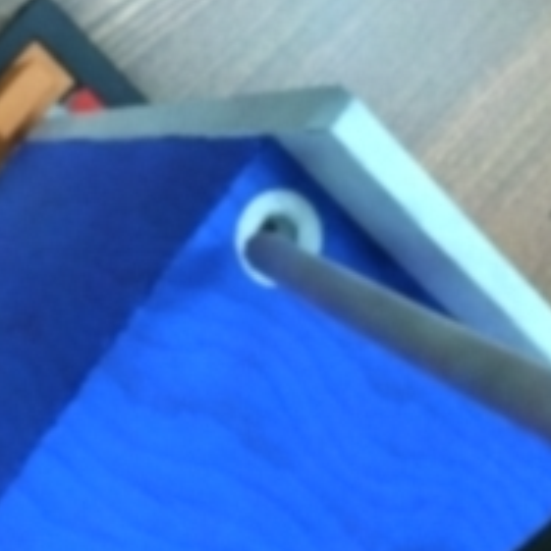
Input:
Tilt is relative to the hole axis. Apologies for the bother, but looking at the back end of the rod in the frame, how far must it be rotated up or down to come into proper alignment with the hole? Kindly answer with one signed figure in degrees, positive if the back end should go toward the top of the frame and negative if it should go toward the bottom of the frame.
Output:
+8°

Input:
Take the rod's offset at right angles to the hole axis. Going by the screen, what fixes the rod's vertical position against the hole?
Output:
Bring it higher

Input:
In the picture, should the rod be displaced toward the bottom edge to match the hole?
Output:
No

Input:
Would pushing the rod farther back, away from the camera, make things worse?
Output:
No

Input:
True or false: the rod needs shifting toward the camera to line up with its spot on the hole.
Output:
False

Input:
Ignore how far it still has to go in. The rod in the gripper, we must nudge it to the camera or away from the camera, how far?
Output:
Away from the camera, 8.2 mm.

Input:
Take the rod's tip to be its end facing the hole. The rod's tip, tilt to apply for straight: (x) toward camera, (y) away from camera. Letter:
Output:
x

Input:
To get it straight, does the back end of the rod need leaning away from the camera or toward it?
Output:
Away from the camera

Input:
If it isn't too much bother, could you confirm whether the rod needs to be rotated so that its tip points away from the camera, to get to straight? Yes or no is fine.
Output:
No
